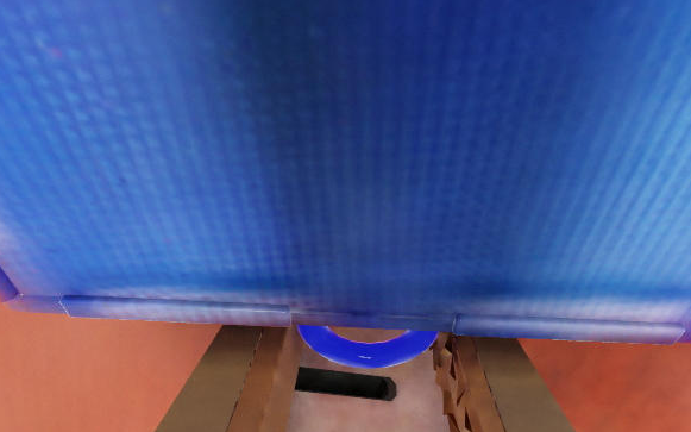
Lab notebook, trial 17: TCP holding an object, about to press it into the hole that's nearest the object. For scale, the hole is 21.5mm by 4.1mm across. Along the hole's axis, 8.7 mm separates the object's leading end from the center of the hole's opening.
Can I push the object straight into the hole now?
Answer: No. Swing the object's back end 9 degrees right, pivoting on its leading end. Shift the object 4.7 mm left. Then push it straight in.

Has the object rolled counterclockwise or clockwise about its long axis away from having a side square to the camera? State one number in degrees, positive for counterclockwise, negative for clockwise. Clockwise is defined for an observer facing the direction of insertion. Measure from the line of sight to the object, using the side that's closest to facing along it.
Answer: +3
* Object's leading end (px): [365, 362]
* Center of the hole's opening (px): [328, 381]
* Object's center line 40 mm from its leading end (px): [385, 126]
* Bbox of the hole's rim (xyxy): [265, 364, 388, 399]
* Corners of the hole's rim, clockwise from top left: [269, 364], [387, 378], [388, 399], [265, 385]
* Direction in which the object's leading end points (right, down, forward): [-0.04, 0.75, 0.66]
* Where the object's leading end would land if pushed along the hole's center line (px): [354, 389]
